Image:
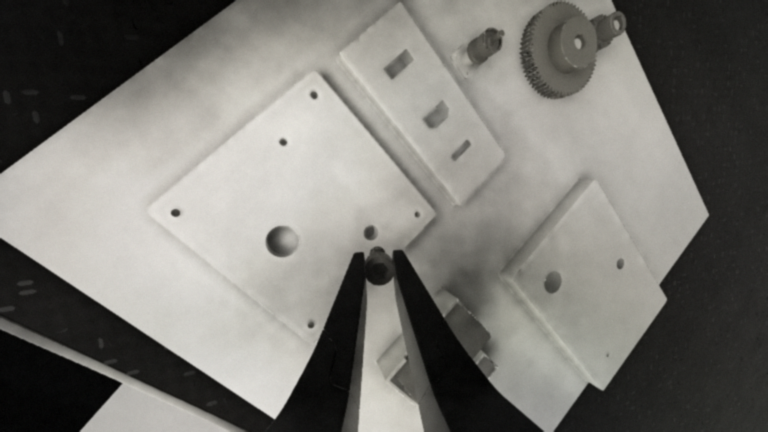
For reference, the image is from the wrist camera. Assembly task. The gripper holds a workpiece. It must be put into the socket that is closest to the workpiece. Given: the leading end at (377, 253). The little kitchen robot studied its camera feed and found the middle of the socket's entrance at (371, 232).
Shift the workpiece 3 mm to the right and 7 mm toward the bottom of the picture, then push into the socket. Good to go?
Not yet. That move goes the wrong way. Swing the workpiece's tail end 15° to the right, pivoting on its leading end. Move the workpiece 3 mm to the right and 7 mm toward the top of the picture. Then push it straight in.
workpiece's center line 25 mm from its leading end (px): (379, 268)
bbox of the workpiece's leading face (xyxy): [369, 246, 385, 261]
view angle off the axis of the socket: 18°
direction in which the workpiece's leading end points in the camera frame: [-0.06, -0.12, 0.99]
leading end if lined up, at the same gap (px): (383, 239)
